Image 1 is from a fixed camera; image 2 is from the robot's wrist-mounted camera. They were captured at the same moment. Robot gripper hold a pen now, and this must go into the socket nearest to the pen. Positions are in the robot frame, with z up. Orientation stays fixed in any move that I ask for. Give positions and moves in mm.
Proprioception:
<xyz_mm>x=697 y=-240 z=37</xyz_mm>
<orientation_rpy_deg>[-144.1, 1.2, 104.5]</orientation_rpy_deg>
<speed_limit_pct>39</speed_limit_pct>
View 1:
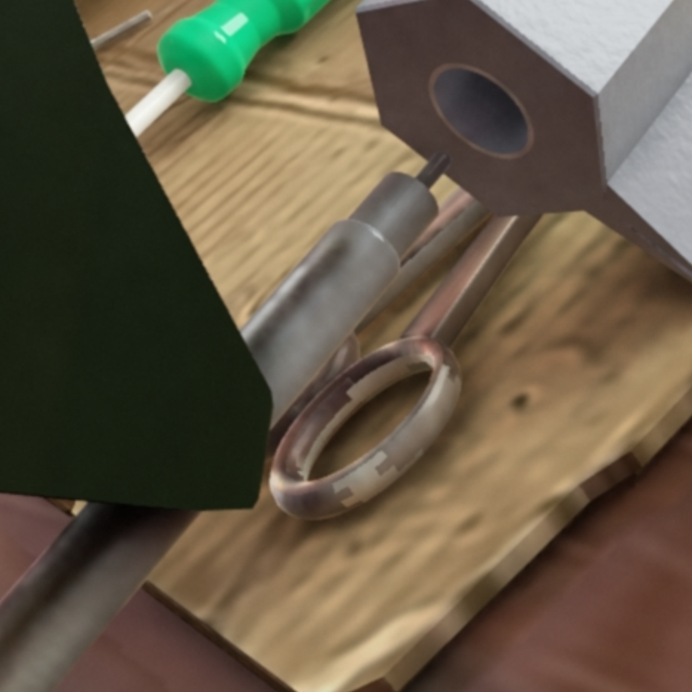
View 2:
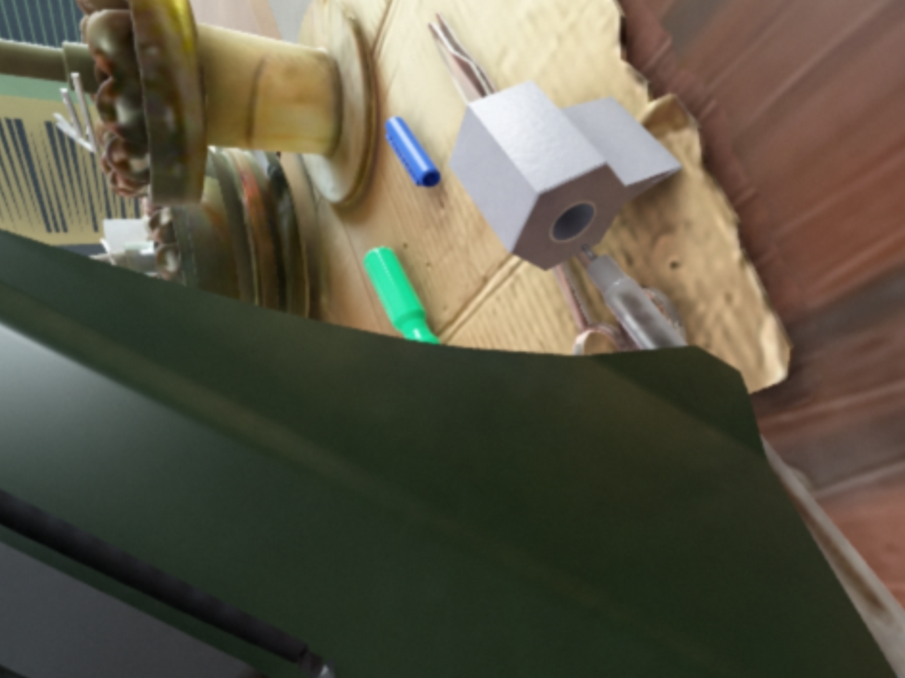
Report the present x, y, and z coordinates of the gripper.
x=697 y=-240 z=37
